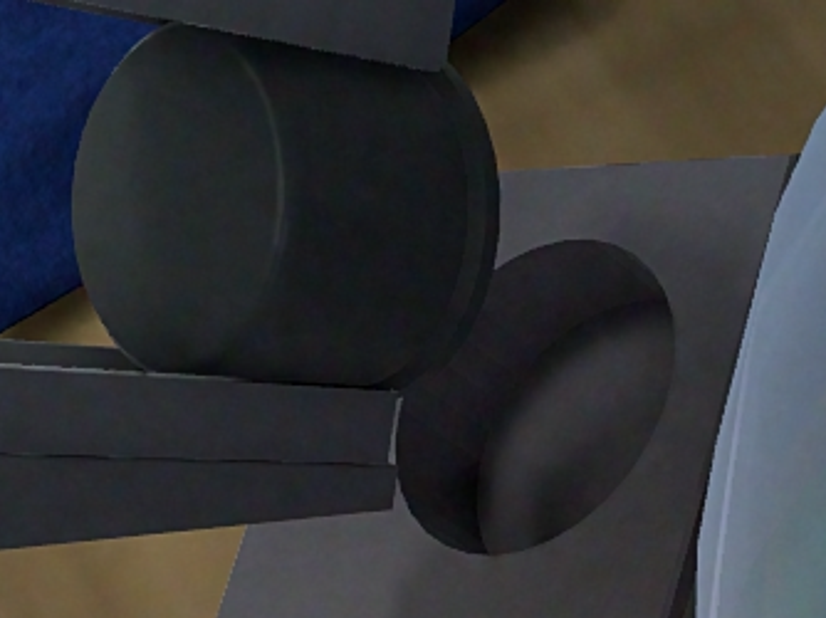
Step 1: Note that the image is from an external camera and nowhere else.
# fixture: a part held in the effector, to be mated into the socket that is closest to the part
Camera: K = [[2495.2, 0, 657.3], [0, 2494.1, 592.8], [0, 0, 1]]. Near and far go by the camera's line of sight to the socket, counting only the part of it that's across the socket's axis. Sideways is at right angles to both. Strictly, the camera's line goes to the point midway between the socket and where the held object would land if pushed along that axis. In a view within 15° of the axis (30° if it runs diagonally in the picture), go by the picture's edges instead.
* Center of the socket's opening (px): (530, 394)
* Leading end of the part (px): (370, 220)
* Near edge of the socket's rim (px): (632, 469)
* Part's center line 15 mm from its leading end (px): (257, 208)
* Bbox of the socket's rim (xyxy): [395, 239, 675, 555]
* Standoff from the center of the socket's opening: 32 mm
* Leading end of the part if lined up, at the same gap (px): (348, 265)
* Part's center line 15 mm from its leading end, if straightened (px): (273, 149)
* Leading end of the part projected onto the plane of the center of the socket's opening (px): (550, 352)
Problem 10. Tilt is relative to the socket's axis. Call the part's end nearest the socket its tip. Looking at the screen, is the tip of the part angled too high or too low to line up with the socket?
Too high
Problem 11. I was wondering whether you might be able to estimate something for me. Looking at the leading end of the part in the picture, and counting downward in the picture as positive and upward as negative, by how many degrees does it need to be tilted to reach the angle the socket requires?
+22°
